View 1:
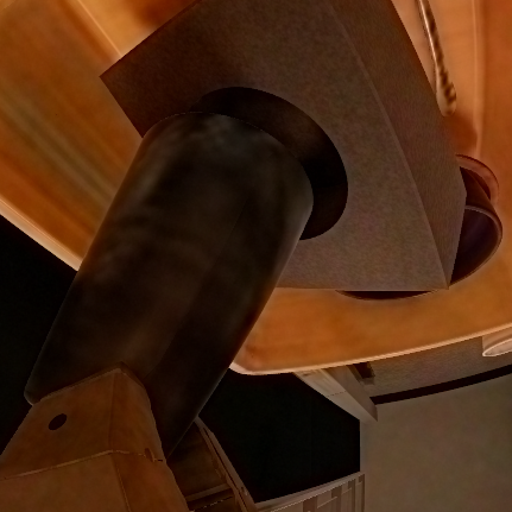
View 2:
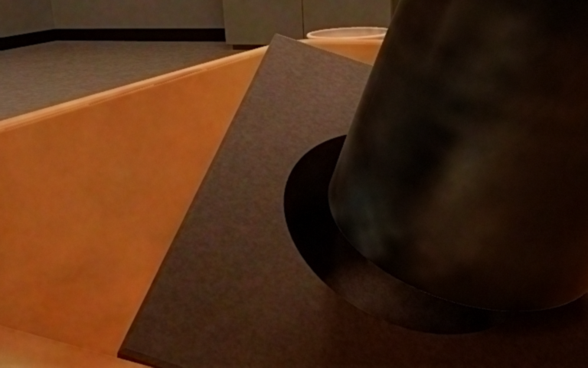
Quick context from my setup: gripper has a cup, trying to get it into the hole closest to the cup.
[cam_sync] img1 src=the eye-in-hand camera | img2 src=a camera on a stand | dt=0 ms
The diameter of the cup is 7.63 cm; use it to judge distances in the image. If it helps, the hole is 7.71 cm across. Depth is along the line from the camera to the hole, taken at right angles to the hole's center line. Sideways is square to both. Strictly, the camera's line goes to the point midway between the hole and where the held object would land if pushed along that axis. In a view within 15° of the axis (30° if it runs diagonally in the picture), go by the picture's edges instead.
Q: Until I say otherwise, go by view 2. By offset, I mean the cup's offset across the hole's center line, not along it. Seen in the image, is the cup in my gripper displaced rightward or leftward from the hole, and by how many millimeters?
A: Rightward, 11.7 mm

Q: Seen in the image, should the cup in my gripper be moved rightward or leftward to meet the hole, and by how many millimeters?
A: Leftward, 11.7 mm

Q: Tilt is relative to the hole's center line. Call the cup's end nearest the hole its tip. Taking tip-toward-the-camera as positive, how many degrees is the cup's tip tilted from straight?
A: 8.9 degrees

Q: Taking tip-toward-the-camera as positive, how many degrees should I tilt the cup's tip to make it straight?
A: -8.9 degrees

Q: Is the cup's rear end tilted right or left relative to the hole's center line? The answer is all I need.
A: left

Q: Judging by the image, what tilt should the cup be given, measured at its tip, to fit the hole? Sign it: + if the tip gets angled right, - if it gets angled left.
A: -8.9°
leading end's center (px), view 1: (222, 184)
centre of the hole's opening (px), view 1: (258, 171)
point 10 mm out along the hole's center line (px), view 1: (246, 186)
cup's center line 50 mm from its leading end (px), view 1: (171, 288)
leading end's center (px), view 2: (461, 217)
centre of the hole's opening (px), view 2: (412, 221)
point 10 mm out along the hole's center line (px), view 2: (424, 198)
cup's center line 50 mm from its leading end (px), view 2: (518, 51)
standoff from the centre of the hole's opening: 10.4 mm
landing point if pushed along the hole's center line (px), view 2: (448, 240)
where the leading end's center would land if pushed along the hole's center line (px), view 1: (235, 170)

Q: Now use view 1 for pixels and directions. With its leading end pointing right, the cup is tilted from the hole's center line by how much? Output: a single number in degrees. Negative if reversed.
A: -12.5
